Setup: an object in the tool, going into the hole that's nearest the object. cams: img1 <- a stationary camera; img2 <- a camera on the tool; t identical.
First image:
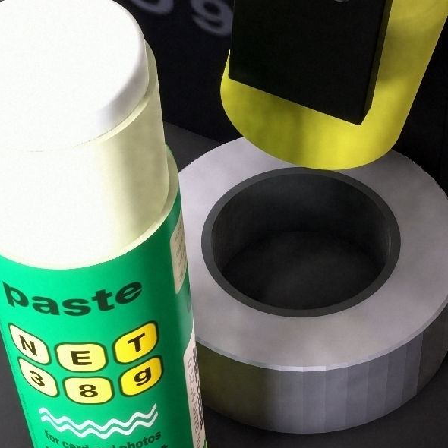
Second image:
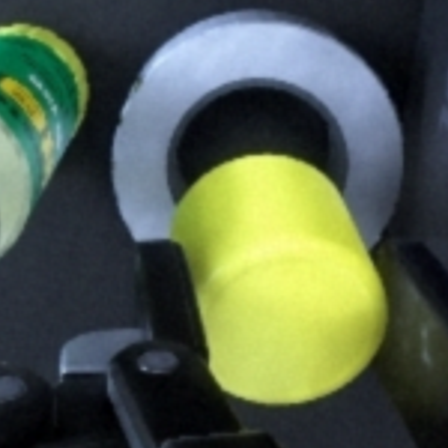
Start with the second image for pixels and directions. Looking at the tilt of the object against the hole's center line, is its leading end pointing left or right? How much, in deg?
Left, 7°

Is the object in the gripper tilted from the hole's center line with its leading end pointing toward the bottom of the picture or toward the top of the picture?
Up

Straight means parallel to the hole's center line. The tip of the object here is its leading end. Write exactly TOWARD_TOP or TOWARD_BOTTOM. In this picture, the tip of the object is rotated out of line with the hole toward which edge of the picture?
TOWARD_TOP

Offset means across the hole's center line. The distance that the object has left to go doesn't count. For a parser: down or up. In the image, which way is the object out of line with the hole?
down

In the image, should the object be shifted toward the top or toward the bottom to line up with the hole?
Toward the top

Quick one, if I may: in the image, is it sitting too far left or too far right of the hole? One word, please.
left

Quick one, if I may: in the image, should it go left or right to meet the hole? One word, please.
right

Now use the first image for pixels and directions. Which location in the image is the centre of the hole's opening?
(299,238)

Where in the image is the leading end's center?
(311,103)

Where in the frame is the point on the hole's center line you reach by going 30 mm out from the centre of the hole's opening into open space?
(299,127)

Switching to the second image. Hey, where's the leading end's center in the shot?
(258,234)

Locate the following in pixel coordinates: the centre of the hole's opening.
(256,167)

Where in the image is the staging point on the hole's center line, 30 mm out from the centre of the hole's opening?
(264,207)

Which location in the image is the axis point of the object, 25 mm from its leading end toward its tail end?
(283,313)

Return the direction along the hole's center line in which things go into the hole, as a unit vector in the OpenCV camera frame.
[0.12, -0.29, 0.95]

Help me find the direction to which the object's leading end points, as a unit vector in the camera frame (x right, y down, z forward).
[0.01, -0.48, 0.88]

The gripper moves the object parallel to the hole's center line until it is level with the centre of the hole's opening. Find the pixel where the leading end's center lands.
(249,179)

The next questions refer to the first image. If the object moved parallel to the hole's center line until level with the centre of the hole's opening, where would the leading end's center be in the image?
(310,248)
